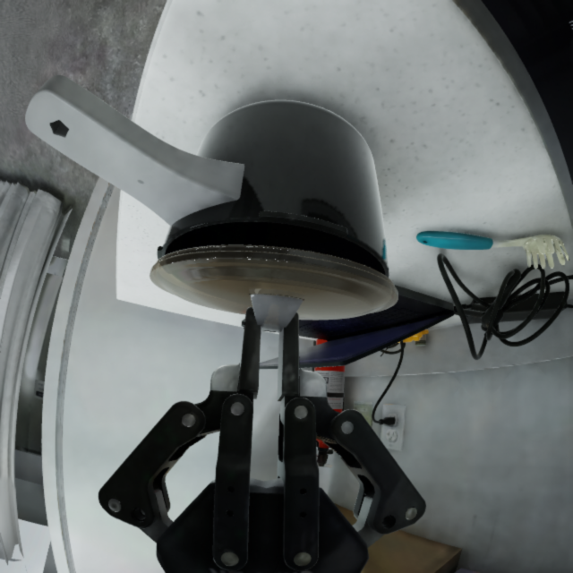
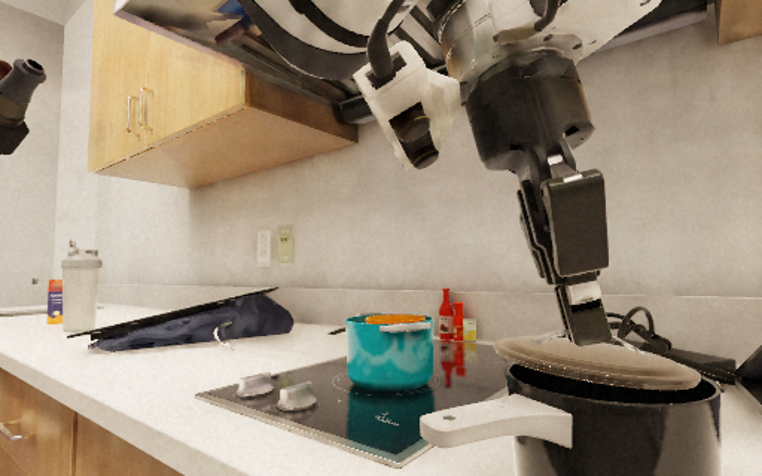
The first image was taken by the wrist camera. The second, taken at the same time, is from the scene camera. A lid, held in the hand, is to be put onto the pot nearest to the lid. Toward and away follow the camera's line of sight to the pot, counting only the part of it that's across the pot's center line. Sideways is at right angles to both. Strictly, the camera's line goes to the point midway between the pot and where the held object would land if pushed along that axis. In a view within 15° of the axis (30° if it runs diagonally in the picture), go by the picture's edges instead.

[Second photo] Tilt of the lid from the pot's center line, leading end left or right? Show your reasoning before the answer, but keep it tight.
Leading end at (586, 362)
10 mm back along its center line: (587, 346)
If it were straight, that would be at (585, 346)
The difference has a component of 1.6 px right
At about 1.78 px/mm, that's 1.6 / 1.78 = 0.9 mm
Its tail end leans asin(0.9 / 10) = 5° that way, so its leading end points left
Answer: Left

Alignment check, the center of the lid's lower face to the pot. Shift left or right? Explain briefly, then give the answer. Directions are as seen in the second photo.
Leading end at (586, 362), pot at (602, 375)
Gap along the axis ≈ 7.2 mm
Pushed straight on, it lands at (587, 374)
Its miss has a component of 15.1 px left
Scale that way ≈ 1.81 px/mm
Offset = 15.1 / 1.81 = 8.3 mm
Answer: Right
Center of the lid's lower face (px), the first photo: (273, 288)
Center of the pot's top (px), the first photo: (273, 280)
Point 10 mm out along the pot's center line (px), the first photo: (271, 299)
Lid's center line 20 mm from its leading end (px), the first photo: (269, 330)
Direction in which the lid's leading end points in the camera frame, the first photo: [0.08, -0.97, 0.23]
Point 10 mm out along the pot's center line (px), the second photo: (601, 358)
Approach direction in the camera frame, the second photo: [0.02, 1.00, -0.08]
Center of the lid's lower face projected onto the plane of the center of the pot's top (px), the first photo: (275, 274)

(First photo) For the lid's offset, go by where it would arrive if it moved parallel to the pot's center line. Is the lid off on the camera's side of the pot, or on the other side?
the camera's side

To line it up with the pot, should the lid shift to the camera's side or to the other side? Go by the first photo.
the other side

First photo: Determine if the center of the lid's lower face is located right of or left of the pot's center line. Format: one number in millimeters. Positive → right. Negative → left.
+0.4

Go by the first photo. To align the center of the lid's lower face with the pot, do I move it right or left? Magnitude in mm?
Left, 0.4 mm
